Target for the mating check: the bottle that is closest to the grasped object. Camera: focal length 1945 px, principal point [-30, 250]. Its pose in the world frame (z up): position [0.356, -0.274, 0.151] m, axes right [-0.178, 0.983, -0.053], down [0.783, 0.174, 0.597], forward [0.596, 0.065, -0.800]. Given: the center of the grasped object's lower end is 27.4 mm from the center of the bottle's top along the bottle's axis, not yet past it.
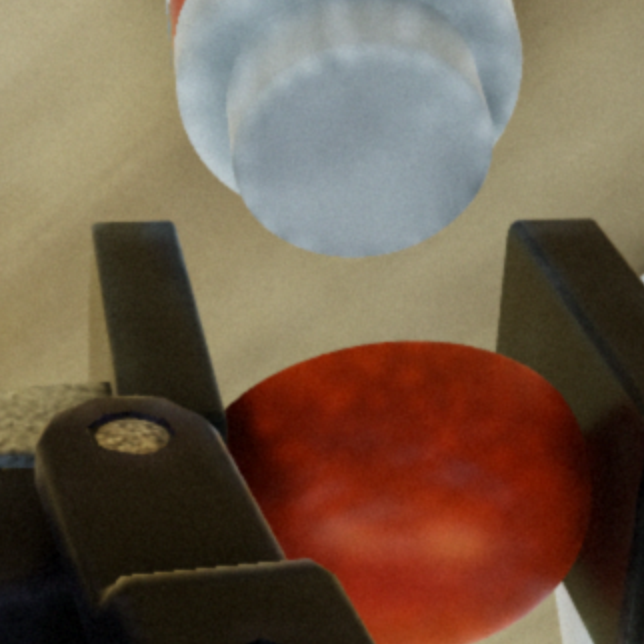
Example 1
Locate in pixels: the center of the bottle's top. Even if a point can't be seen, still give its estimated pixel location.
[362, 158]
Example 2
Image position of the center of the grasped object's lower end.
[381, 466]
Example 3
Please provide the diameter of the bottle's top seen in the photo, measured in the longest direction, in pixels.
265 px
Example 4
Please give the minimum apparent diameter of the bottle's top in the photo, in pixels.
212 px
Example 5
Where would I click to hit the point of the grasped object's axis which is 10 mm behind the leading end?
[403, 573]
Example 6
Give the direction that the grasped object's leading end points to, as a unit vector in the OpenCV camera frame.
[-0.01, -0.71, 0.71]
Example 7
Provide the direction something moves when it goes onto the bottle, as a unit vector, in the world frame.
[0.00, 0.00, -1.00]
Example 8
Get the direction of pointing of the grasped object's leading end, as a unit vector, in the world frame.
[-0.13, -0.08, -0.99]
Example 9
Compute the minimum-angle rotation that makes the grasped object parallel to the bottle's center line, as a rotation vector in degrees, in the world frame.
[5, -8, 0]
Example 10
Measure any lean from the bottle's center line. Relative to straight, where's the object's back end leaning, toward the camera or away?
It's leaning away from the camera.
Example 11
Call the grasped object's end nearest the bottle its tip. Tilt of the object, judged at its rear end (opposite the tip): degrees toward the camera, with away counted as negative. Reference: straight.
-9°
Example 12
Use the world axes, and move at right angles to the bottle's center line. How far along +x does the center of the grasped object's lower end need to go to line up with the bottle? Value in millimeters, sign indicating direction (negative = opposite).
-10.0
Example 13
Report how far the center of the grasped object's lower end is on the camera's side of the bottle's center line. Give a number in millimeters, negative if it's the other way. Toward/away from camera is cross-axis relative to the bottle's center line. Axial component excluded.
-9.7
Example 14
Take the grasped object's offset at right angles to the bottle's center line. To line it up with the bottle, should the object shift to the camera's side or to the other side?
the camera's side
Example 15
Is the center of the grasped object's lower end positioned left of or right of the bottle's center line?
left
